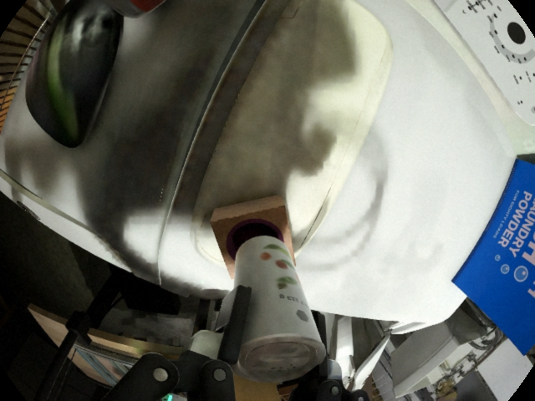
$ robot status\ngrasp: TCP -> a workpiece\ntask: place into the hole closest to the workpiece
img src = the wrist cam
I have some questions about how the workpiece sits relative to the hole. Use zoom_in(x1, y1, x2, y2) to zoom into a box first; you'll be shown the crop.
zoom_in(130, 110, 370, 350)
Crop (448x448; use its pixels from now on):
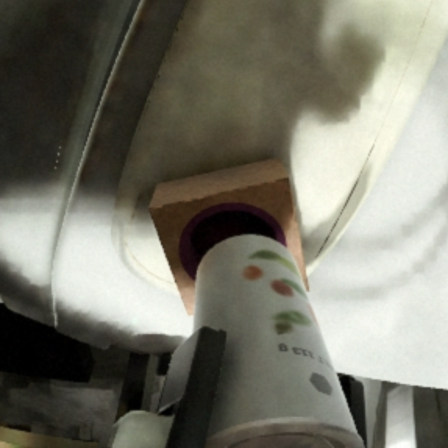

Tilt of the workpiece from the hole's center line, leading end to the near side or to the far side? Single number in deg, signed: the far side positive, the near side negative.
3.4

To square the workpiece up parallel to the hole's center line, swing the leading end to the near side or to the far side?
Near side

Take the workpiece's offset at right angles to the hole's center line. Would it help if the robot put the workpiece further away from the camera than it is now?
Yes

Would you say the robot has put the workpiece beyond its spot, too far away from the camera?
No

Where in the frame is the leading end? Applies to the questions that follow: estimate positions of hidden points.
[247, 280]

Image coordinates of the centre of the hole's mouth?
[232, 251]

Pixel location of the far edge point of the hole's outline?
[236, 287]

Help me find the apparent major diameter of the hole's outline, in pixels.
92

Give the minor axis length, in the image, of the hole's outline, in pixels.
77

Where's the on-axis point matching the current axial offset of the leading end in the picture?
[235, 290]

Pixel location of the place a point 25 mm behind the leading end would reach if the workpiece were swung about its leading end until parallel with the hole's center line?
[252, 321]

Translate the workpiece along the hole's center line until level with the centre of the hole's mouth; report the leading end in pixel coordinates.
[243, 241]
